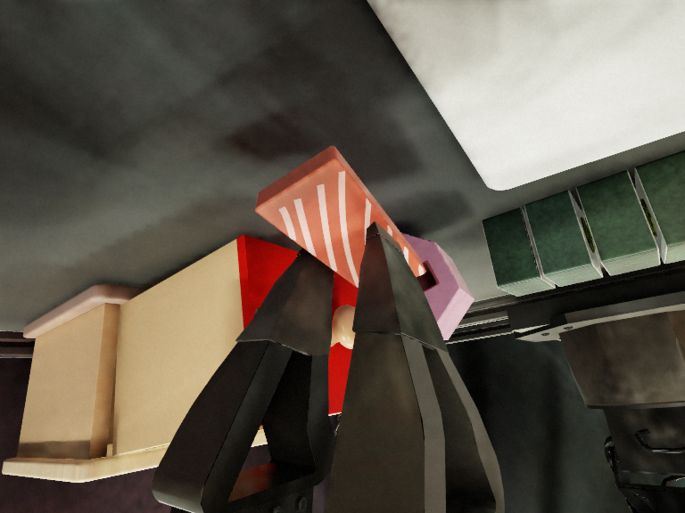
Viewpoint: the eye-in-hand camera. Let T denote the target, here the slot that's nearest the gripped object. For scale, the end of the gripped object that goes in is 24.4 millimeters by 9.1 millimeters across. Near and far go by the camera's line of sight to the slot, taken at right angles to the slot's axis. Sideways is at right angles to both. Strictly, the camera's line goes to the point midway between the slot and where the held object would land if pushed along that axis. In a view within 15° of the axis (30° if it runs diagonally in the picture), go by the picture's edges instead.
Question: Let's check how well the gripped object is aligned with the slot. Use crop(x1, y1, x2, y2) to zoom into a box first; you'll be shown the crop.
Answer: crop(210, 110, 520, 420)
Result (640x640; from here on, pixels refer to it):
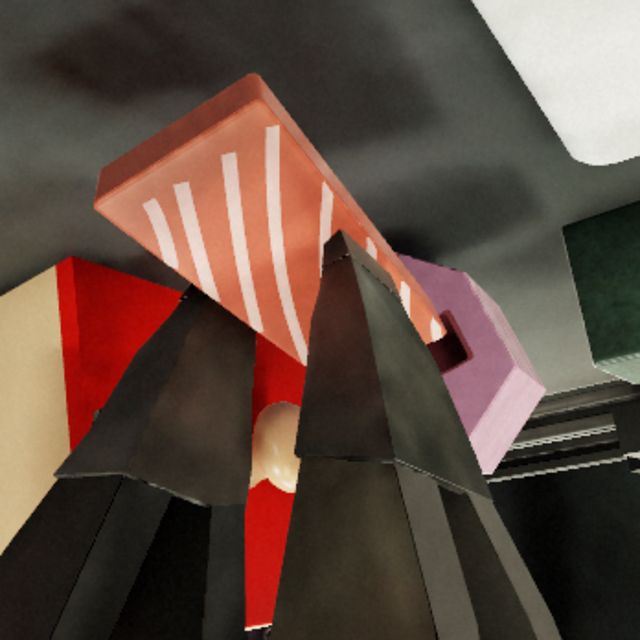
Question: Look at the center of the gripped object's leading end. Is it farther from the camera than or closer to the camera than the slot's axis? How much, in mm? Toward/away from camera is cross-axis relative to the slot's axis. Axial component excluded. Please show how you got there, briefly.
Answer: Leading end at (384, 345), slot at (405, 364)
Gap along the axis ≈ 27.6 mm
Pushed straight in, it lands at (428, 370)
Its miss has a component of 23.3 px closer to the camera
Scale that way ≈ 4.14 px/mm
Offset = 23.3 / 4.14 = 5.6 mm
Final answer: Closer, 5.6 mm
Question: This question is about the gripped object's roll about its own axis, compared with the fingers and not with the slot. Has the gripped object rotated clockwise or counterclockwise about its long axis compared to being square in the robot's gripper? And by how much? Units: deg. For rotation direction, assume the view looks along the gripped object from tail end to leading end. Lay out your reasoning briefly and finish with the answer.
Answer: Across its leading end, its midline runs from (331, 373) to (439, 316)
Square in the fingers, that would run from (327, 348) to (445, 342)
So it's rolled about 26° counterclockwise
Final answer: Counterclockwise, 26°
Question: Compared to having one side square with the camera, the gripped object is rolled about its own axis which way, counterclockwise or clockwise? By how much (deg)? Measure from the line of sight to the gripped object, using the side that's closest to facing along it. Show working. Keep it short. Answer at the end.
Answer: Across its leading end, its midline runs from (331, 373) to (439, 316)
Square to the camera, that would run from (341, 389) to (428, 301)
So it's rolled about 19° clockwise
Final answer: Clockwise, 19°
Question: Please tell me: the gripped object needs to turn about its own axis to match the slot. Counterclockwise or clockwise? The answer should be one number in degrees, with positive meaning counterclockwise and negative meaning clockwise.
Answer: 0
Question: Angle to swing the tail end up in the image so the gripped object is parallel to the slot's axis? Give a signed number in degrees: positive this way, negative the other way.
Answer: -7
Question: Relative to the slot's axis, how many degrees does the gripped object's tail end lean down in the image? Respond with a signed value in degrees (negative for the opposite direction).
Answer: -7
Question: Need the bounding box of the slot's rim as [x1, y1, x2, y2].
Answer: [345, 312, 469, 414]
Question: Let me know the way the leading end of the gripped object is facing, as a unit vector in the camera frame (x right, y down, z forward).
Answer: [0.44, 0.36, 0.82]
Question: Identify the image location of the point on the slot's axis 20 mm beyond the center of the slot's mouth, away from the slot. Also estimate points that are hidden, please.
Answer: (372, 346)
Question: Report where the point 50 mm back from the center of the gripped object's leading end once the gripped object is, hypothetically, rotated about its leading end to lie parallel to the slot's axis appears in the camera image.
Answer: (260, 276)
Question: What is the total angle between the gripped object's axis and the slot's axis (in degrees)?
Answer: 7°
